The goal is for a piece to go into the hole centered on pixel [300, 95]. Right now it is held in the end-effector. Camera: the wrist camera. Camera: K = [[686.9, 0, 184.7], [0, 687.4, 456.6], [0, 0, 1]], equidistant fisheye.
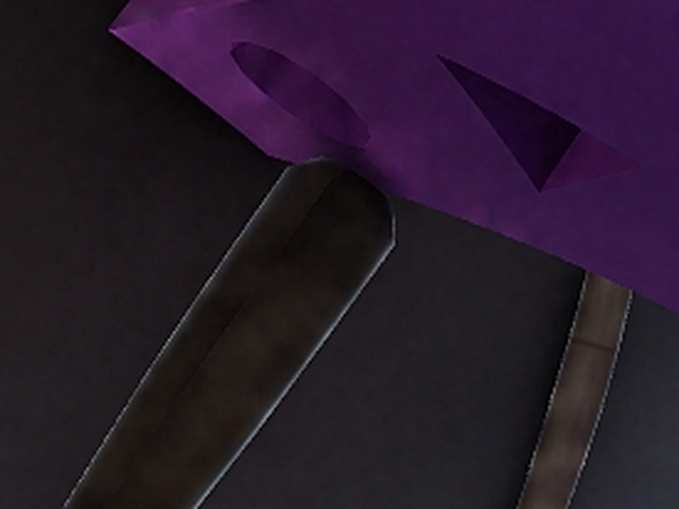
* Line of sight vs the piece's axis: 77°
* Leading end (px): (355, 184)
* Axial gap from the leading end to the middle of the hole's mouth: 4 mm
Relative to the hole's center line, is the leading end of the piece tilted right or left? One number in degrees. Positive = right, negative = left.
-1
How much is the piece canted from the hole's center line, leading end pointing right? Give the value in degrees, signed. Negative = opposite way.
-1
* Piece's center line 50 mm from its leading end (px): (226, 366)
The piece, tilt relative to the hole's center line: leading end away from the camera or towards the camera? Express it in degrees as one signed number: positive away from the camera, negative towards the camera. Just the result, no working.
0
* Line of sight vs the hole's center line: 74°
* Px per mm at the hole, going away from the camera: 1.4
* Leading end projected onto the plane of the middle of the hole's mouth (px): (365, 171)
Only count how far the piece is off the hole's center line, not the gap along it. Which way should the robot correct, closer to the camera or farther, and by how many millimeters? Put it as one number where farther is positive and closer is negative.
-19 mm
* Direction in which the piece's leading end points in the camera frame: [0.56, -0.79, -0.24]
